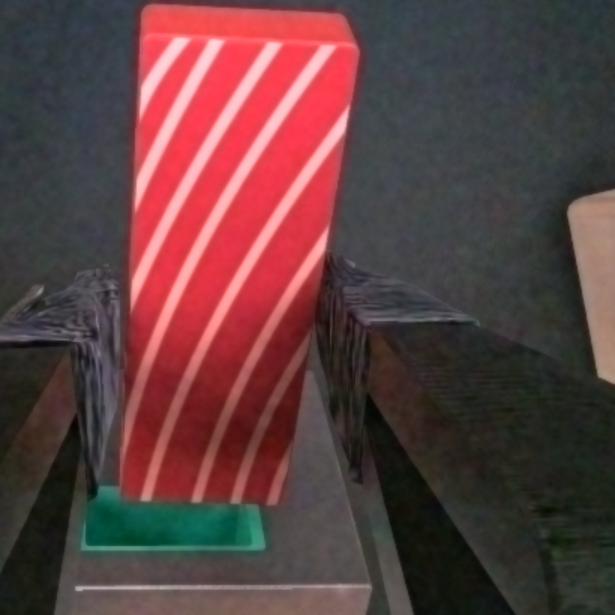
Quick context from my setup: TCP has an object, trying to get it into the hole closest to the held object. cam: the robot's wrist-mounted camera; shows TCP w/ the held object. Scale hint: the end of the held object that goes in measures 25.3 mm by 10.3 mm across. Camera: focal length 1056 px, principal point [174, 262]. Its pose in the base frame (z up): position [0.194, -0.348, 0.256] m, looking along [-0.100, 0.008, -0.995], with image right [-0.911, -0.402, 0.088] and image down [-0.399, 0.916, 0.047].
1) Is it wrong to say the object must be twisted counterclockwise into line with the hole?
No
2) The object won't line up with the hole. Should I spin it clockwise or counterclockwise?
Spin it 2° counterclockwise.
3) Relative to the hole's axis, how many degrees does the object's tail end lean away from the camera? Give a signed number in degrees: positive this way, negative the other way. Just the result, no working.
0
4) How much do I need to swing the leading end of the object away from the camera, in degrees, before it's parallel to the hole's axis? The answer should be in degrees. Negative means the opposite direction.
0
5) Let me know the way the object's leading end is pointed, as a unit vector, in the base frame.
[-0.33, 0.79, -0.52]
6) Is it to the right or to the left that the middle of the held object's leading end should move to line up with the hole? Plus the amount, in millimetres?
Left, 4.7 mm
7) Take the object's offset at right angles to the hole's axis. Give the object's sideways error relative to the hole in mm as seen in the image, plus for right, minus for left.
+4.7 mm
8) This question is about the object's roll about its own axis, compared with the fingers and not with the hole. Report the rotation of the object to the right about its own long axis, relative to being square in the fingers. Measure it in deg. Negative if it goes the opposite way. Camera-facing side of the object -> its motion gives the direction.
1
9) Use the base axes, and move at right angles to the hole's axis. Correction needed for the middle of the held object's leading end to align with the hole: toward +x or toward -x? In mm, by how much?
+x, 4.6 mm
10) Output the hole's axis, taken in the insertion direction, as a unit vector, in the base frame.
[-0.33, 0.79, -0.51]
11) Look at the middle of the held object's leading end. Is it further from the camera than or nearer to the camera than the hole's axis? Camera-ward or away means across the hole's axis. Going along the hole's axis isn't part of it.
Nearer
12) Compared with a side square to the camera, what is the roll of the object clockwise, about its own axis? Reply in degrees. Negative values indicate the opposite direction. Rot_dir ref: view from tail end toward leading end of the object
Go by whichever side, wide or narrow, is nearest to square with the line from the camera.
-7
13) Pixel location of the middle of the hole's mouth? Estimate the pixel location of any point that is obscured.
[167, 517]
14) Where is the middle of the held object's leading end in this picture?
[200, 480]
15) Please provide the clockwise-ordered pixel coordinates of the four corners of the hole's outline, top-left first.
[85, 490], [244, 490], [252, 545], [85, 546]
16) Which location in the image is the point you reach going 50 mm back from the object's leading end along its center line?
[229, 207]
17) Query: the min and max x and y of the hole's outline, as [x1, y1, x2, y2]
[85, 490, 252, 546]
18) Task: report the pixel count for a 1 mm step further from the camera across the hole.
4.5
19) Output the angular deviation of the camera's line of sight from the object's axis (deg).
45°
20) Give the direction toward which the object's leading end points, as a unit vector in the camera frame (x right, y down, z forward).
[-0.06, 0.83, 0.56]
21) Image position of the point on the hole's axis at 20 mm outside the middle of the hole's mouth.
[175, 427]
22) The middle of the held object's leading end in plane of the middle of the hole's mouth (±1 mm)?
No
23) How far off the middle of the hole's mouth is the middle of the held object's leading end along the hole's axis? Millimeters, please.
13.1 mm
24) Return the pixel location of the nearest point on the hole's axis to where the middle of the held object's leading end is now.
[172, 460]
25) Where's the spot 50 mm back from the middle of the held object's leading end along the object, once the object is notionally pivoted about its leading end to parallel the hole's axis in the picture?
[230, 205]
